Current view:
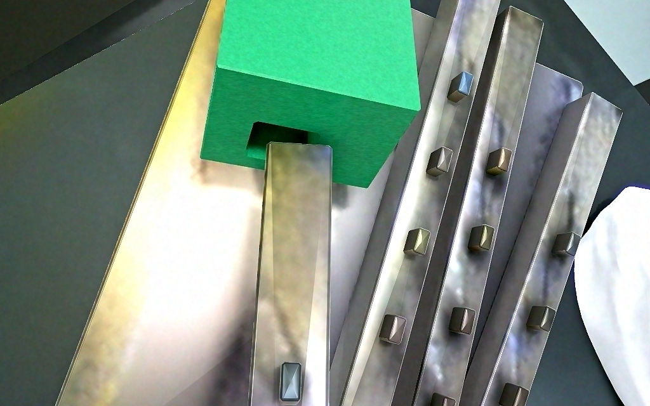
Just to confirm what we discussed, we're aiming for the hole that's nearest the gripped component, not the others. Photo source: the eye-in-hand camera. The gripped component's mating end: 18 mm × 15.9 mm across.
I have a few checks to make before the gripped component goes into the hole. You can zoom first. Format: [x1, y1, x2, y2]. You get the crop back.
[80, 16, 470, 406]
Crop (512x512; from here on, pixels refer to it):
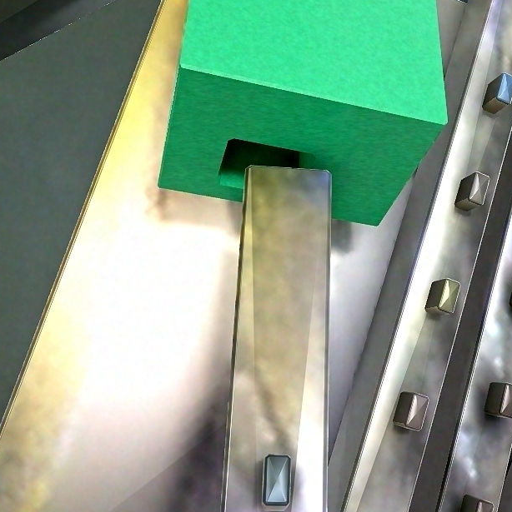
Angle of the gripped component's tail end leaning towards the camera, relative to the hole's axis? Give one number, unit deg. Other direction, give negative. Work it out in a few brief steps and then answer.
If it were straight, the gripped component would be seen about 54° from end-on
It's seen about 60° from end-on
Its tail end leans 60 - 54 = 6° away from the camera, so its leading end points towards the camera
Answer: -6
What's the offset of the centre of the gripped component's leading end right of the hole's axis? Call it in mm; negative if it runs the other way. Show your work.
Leading end at (287, 184), hole at (264, 169)
Gap along the axis ≈ 3.7 mm
Pushed straight in, it lands at (287, 170)
Its miss has a component of 22.9 px right
Scale that way ≈ 4.57 px/mm
Offset = 22.9 / 4.57 = 5.0 mm
Answer: 5.0
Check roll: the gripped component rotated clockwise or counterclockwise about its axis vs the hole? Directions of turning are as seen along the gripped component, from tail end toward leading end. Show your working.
Across its leading end, its midline runs from (245, 181) to (328, 186)
Matched to the hole, that would run from (246, 177) to (326, 190)
So it's rolled about 11° counterclockwise
Answer: counterclockwise
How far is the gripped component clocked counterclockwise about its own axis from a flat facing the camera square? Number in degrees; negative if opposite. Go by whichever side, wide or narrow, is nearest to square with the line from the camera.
-2
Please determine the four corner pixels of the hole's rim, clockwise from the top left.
(229, 137), (317, 154), (296, 198), (215, 183)
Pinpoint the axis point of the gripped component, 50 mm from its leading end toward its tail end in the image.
(277, 414)
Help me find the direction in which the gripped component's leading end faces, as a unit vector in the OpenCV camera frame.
[0.02, -0.90, 0.43]
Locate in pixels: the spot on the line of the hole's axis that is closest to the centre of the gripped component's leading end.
(263, 183)
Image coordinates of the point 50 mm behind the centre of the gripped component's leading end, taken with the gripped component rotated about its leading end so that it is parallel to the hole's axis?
(276, 406)
